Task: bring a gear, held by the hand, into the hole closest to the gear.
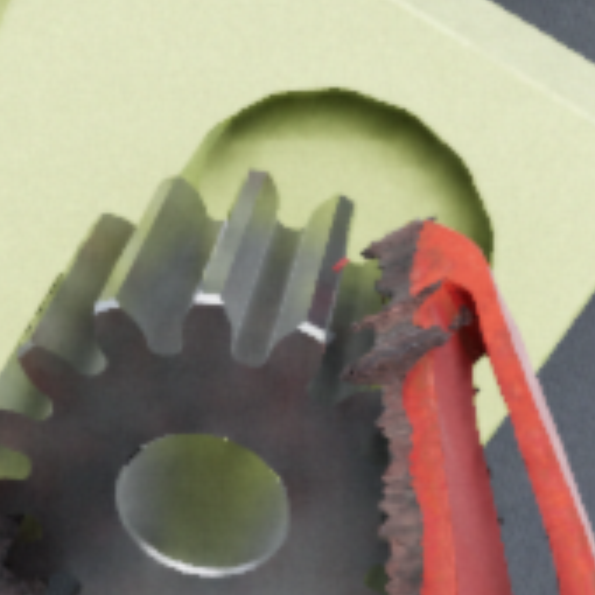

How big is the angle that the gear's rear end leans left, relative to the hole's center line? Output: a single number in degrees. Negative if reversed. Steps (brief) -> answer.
Leading end at (250, 356)
20 mm back along its center line: (213, 471)
If it were straight, that would be at (197, 433)
The difference has a component of 14.7 px right
At about 10.71 px/mm, that's 14.7 / 10.71 = 1.4 mm
Its rear end leans asin(1.4 / 20) = 4° that way, so its leading end points left
Answer: -4

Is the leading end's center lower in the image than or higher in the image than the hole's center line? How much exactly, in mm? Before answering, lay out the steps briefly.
Leading end at (250, 356), hole at (324, 255)
Gap along the axis ≈ 39.1 mm
Pushed straight in, it lands at (322, 251)
Its miss has a component of 4.0 px up in the image
Scale that way ≈ 7.47 px/mm
Offset = 4.0 / 7.47 = 0.5 mm
Answer: Higher, 0.5 mm

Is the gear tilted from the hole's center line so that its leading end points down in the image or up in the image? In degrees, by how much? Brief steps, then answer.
Leading end at (250, 356)
20 mm back along its center line: (213, 471)
If it were straight, that would be at (197, 433)
The difference has a component of 38.4 px down in the image
At about 10.08 px/mm, that's 38.4 / 10.08 = 3.8 mm
Its rear end leans asin(3.8 / 20) = 11° that way, so its leading end points up in the image
Answer: Up, 11°

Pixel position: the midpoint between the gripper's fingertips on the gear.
(219, 393)

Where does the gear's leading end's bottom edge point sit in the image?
(256, 519)

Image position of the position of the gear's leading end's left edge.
(51, 347)

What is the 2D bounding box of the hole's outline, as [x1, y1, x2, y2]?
[163, 87, 493, 410]
